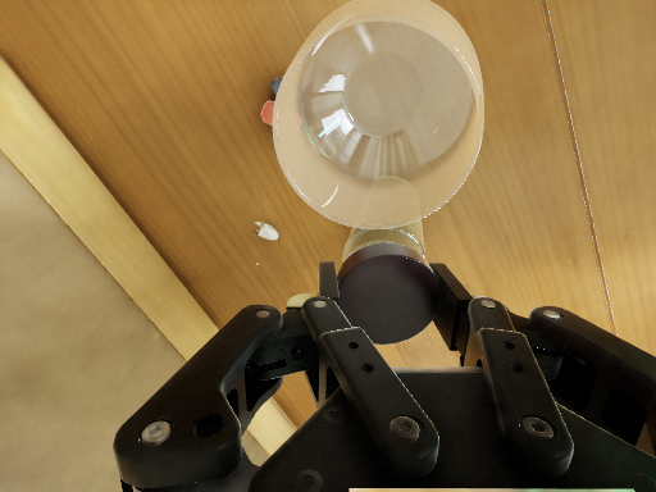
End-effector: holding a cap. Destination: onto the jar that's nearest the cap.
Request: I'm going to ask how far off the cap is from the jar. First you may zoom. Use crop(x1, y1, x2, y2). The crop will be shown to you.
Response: crop(290, 180, 450, 340)
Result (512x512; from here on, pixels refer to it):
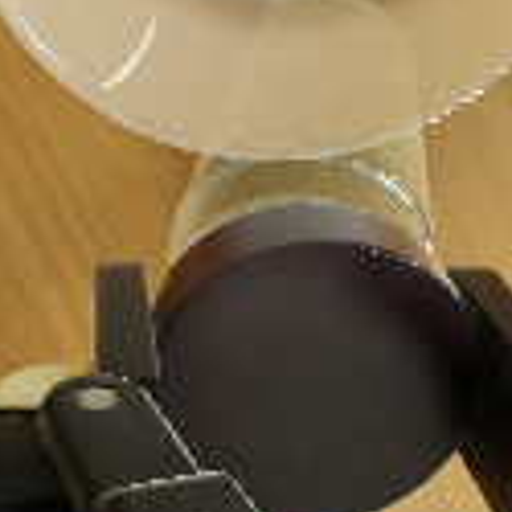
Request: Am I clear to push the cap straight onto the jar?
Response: Not yet. Swing the cap's rear end 11° left and 5° farther from the camera, pivoting on its leading end. Move the cap 3 mm farther from the camera. Then guide it straight on.
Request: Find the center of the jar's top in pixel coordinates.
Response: (297, 305)
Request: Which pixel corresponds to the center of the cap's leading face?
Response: (298, 346)
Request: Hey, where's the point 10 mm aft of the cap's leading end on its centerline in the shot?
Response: (311, 387)
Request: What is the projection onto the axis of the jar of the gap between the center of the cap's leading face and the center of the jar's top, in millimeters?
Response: 14
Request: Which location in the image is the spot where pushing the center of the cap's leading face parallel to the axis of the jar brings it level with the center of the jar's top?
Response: (302, 291)
